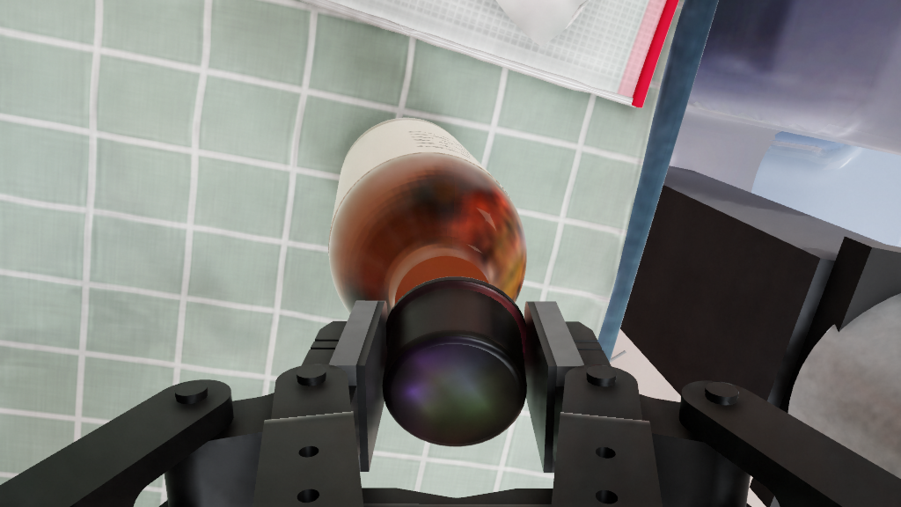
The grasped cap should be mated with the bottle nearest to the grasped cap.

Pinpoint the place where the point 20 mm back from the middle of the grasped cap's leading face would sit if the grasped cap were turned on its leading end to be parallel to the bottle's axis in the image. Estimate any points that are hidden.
(468, 377)
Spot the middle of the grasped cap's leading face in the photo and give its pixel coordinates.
(456, 337)
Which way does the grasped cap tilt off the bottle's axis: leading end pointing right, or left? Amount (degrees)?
right, 10.9 degrees
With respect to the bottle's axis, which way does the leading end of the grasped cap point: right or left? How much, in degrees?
right, 10.9 degrees
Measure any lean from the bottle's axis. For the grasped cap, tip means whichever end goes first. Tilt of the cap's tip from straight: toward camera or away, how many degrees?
Toward, 8.1°
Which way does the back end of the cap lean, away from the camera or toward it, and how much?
Away from the camera, 8.1 degrees.
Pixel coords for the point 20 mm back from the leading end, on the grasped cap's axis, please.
(454, 392)
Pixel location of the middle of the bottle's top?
(444, 303)
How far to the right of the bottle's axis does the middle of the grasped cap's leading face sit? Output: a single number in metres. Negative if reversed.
0.000
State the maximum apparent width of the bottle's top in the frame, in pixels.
99 px
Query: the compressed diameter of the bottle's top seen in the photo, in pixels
91 px
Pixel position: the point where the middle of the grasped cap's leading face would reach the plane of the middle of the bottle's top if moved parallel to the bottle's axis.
(445, 303)
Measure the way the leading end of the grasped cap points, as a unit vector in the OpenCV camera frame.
[0.03, -0.47, 0.88]
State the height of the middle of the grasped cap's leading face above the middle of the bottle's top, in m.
0.022 m
